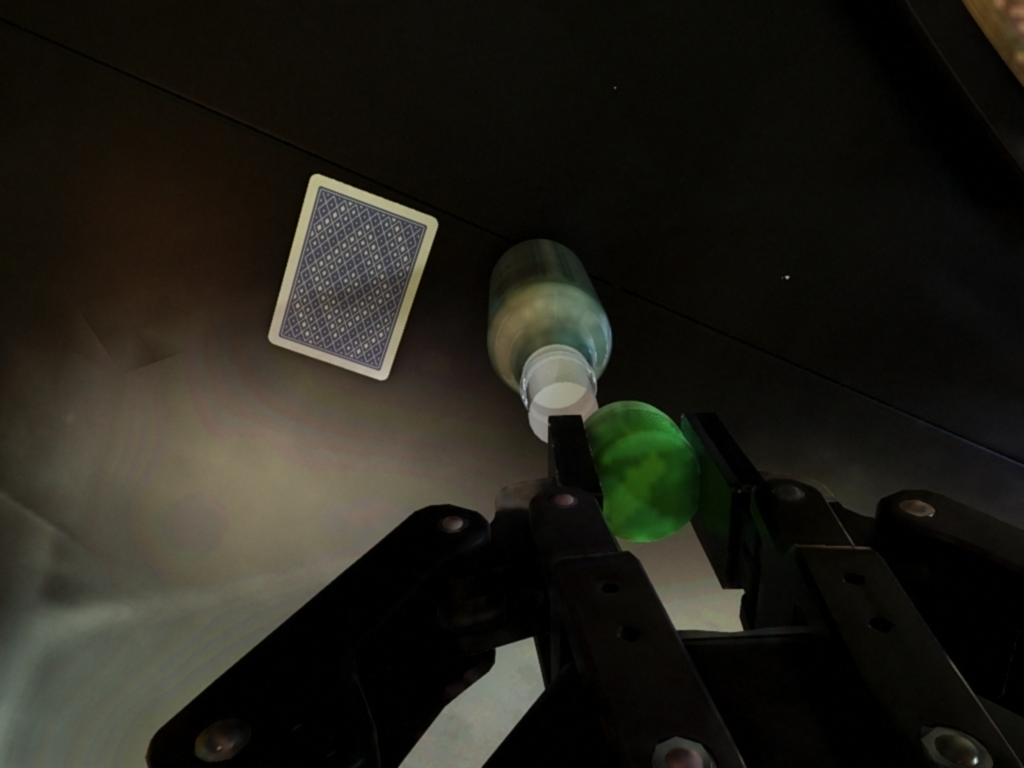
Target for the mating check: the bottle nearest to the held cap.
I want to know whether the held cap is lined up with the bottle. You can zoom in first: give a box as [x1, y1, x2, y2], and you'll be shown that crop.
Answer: [410, 170, 750, 510]
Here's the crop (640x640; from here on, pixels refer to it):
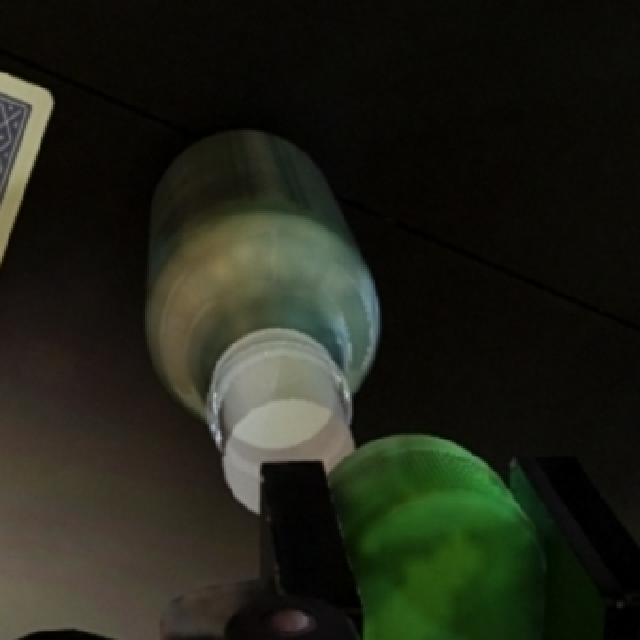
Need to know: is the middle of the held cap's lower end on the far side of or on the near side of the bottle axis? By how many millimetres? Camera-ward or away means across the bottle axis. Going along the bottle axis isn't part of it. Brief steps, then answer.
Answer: Leading end at [406, 530], bottle at [289, 460]
Gap along the axis ≈ 45.6 mm
Pushed straight on, it lands at [361, 398]
Its miss has a component of 42.0 px to the near side
Scale that way ≈ 5.92 px/mm
Offset = 42.0 / 5.92 = 7.1 mm
Answer: Near side, 7.1 mm
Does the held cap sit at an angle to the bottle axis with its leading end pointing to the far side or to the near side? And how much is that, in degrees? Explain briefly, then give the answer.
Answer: Leading end at [406, 530]
20 mm back along its center line: [437, 590]
If it were straight, that would be at [434, 610]
The difference has a component of 18.1 px to the near side
At about 7.89 px/mm, that's 18.1 / 7.89 = 2.3 mm
Its tail end leans asin(2.3 / 20) = 7° that way, so its leading end points to the far side
Answer: Far side, 7°
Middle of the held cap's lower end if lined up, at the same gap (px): [316, 604]
